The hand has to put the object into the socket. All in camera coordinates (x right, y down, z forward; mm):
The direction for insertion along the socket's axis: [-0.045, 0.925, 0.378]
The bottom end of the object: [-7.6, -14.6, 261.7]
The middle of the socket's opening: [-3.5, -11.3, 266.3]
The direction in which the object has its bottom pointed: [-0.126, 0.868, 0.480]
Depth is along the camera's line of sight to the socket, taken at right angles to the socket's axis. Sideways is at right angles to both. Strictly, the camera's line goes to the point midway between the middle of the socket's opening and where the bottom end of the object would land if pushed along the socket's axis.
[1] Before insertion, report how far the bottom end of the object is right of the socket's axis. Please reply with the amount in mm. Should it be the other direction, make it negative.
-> -4.3
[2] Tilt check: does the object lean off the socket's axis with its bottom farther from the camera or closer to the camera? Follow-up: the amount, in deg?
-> farther, 7°
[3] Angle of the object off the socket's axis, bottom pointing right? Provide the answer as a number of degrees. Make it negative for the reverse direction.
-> -5
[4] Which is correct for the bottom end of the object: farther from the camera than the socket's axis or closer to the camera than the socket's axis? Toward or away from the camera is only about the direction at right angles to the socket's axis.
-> closer
